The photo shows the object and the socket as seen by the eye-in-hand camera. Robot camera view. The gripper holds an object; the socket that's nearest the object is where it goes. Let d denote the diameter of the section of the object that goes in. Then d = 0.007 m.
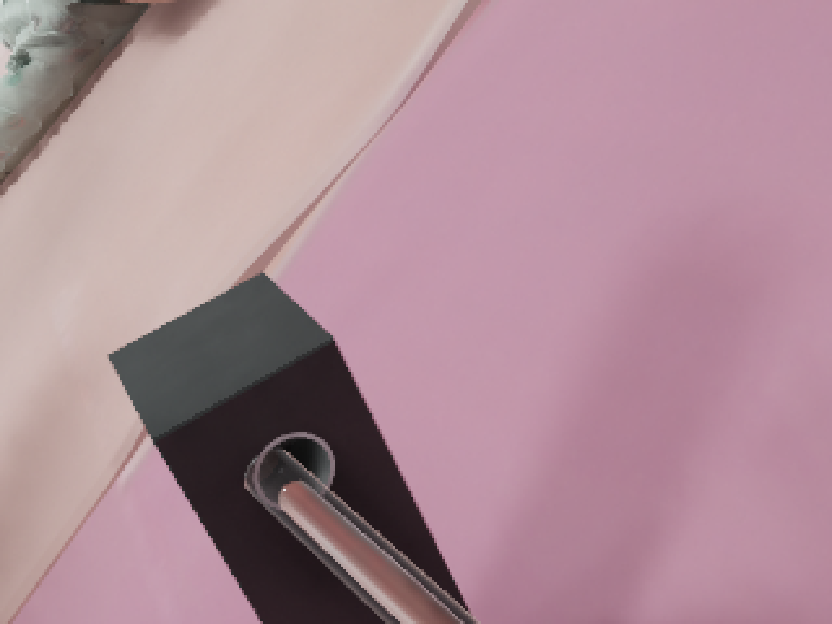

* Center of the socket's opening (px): [294, 471]
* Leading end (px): [262, 466]
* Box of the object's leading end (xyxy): [240, 444, 283, 488]
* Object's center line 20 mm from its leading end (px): [366, 562]
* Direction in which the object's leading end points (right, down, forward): [-0.72, -0.53, 0.45]
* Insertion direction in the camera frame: [-0.43, -0.27, 0.86]
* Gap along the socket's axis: 5.3 mm
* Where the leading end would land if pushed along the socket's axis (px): [251, 451]

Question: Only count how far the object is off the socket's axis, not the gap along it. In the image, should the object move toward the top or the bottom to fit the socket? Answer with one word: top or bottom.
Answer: bottom

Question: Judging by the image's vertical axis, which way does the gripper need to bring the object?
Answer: Down

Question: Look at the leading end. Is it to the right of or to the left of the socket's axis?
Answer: Left

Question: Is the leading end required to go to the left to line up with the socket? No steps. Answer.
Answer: No

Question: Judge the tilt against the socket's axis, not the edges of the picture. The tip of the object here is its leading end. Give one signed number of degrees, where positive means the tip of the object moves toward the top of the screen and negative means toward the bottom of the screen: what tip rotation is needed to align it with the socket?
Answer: -22

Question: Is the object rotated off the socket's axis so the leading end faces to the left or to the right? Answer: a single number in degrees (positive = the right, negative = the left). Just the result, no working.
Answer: -23

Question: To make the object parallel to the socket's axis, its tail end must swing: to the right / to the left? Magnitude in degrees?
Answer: 23° left
